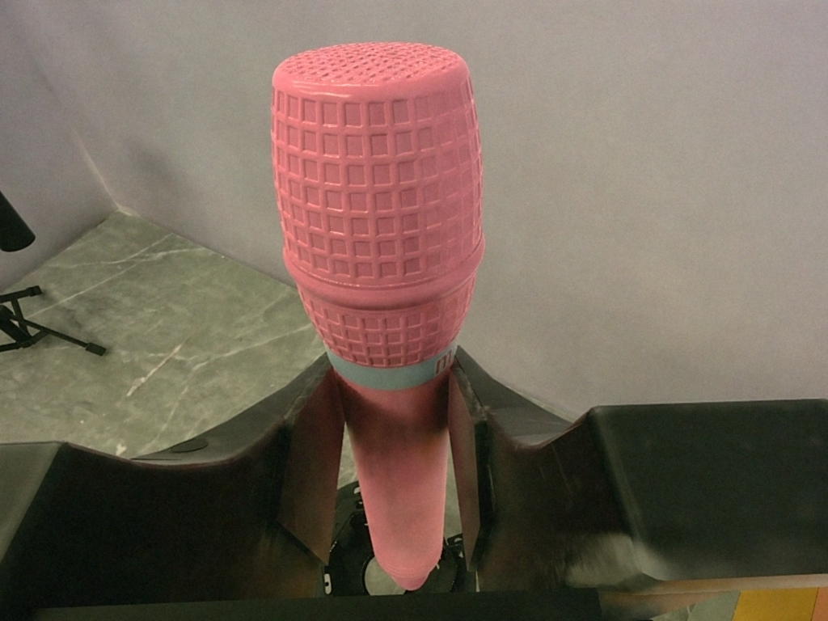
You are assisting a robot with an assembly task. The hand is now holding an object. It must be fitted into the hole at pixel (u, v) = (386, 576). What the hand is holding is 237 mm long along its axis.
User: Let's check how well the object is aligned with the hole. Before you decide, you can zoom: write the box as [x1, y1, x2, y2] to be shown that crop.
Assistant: [300, 431, 490, 621]
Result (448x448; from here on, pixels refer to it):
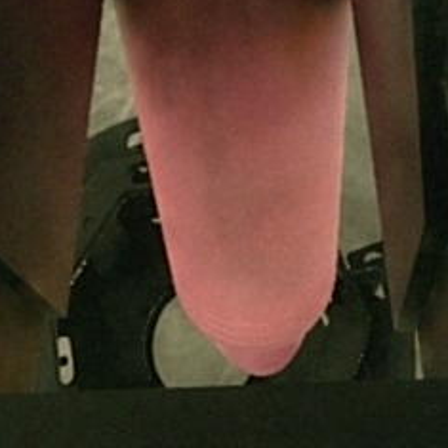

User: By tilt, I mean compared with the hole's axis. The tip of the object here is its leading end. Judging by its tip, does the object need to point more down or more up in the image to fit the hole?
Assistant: up

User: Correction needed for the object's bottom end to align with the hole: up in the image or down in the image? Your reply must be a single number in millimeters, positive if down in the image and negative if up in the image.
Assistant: -4.7

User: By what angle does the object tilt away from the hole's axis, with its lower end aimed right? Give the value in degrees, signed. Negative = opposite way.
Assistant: 1

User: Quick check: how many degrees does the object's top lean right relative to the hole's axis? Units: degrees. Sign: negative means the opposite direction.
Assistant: -1

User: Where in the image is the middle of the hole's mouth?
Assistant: (202, 342)

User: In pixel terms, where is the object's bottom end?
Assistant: (260, 335)

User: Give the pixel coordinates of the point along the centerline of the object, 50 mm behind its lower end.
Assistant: (252, 232)

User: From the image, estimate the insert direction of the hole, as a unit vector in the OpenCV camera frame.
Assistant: [0.00, 0.60, 0.80]

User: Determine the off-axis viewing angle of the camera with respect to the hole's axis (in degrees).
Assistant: 7 degrees

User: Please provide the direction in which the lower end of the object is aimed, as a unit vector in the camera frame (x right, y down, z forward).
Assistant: [0.02, 0.76, 0.64]

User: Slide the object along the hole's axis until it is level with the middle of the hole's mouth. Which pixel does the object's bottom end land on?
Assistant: (262, 363)
